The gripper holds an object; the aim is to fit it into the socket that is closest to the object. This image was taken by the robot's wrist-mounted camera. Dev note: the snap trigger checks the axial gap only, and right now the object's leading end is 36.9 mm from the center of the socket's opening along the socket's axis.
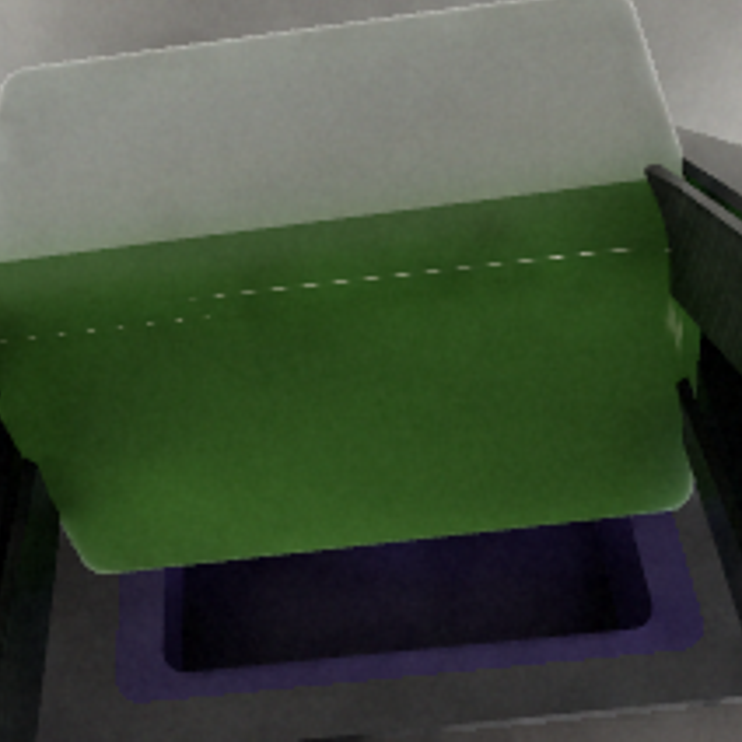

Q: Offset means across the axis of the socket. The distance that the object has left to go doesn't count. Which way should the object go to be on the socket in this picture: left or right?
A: right
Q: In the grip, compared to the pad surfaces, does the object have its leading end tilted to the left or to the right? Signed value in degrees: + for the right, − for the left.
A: -1
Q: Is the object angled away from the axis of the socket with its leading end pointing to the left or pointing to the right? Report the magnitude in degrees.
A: Right, 7 degrees
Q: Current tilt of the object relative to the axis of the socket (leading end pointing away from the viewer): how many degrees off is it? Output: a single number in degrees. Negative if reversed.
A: -1
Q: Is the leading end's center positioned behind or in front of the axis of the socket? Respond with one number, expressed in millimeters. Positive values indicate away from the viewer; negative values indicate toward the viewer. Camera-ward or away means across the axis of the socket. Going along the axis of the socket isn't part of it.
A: -8
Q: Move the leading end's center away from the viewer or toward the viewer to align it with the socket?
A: Away
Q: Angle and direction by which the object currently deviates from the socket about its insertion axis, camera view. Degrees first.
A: 2° clockwise
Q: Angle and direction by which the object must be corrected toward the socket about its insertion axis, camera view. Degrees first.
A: 2° counterclockwise
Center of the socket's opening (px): [397, 525]
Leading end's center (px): [376, 414]
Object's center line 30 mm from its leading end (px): [326, 200]
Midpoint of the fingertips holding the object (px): [345, 273]
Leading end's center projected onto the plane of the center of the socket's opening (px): [379, 593]
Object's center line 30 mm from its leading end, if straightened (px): [373, 203]
